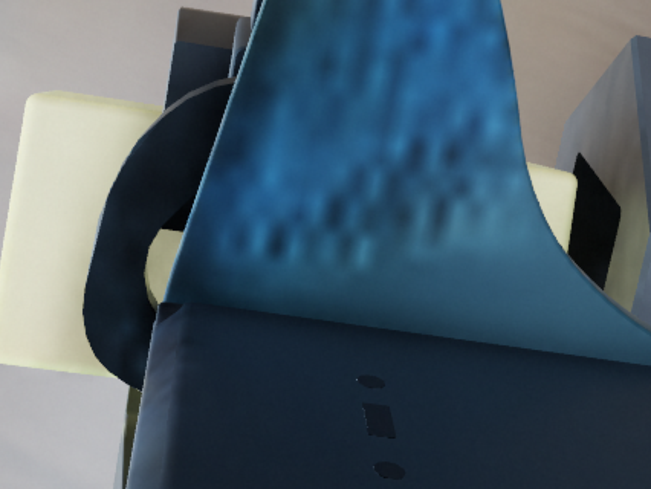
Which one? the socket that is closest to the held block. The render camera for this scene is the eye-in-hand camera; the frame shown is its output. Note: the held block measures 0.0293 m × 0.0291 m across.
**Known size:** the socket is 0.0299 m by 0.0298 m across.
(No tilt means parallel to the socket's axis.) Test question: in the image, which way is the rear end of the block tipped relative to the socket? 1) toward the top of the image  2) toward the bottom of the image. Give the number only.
2
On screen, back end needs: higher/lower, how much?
Higher, 3.0°
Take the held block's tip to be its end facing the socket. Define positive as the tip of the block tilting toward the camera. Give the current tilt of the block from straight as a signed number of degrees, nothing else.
-5.4
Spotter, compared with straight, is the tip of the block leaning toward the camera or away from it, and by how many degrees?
Away from the camera, 5.4°
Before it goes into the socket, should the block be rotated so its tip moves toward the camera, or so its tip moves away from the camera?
It should be rotated so its tip moves toward the camera.
